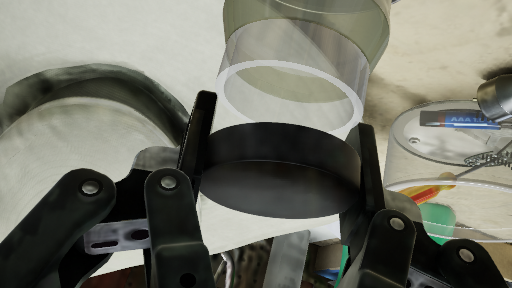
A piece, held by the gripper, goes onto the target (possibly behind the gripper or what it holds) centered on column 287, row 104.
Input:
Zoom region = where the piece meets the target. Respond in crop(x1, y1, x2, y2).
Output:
crop(190, 0, 440, 250)
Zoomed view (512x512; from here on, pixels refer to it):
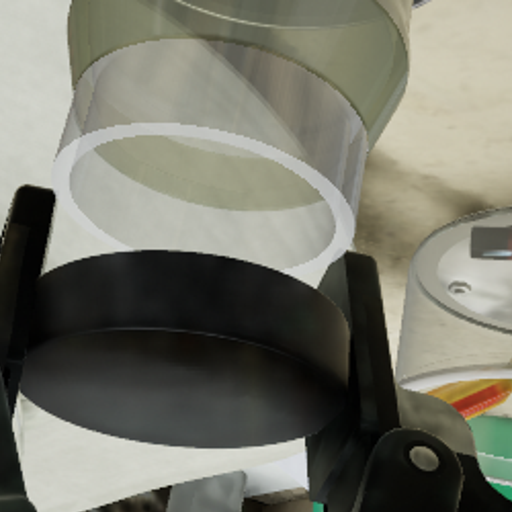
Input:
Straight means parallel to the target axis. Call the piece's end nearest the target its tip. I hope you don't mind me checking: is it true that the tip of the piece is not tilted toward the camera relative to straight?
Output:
Yes
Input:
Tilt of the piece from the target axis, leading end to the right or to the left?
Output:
left
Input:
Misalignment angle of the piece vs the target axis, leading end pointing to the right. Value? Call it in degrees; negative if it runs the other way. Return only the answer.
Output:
-7
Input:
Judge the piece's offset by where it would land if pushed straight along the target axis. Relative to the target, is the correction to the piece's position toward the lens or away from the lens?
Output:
Toward the lens
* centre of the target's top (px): (199, 213)
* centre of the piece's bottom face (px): (182, 328)
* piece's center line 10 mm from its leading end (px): (176, 389)
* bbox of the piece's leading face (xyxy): [21, 248, 349, 388]
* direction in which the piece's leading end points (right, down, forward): [0.11, -0.89, 0.44]
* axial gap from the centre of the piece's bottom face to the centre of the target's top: 6 mm
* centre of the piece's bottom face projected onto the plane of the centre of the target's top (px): (191, 291)
